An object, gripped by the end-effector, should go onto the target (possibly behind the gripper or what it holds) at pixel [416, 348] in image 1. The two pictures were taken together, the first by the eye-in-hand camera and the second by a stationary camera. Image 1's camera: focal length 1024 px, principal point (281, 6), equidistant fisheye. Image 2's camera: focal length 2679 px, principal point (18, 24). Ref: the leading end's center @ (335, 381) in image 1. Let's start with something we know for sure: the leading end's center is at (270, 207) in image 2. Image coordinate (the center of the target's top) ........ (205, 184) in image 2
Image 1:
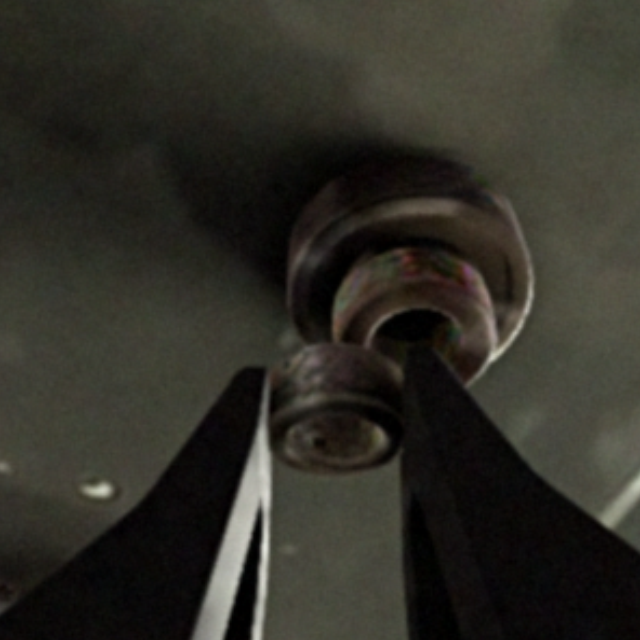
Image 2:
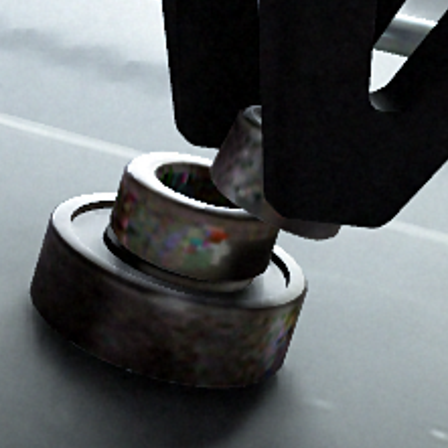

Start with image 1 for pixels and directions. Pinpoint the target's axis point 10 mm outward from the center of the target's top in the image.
(424, 405)
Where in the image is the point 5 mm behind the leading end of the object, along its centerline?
(335, 415)
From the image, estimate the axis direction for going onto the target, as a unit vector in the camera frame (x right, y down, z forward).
[0.02, -0.35, 0.94]
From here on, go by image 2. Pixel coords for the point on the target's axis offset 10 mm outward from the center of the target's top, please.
(229, 104)
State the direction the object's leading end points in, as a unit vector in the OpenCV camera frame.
[-0.43, 0.88, 0.22]
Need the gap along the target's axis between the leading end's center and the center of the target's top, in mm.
2 mm
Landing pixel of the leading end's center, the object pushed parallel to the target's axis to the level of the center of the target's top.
(265, 222)
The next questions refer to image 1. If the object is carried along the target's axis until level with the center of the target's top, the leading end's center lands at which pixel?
(335, 370)
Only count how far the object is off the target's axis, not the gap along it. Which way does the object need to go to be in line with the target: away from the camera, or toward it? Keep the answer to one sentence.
It needs to go toward the camera.
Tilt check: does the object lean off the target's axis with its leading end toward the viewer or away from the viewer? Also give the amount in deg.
toward, 11°
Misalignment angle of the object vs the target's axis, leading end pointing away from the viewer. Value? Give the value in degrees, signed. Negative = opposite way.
-11
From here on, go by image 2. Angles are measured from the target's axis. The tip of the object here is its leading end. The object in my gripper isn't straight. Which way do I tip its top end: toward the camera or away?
Toward the camera.
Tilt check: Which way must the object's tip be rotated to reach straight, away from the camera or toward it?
The tip must be rotated 5° away from the camera.
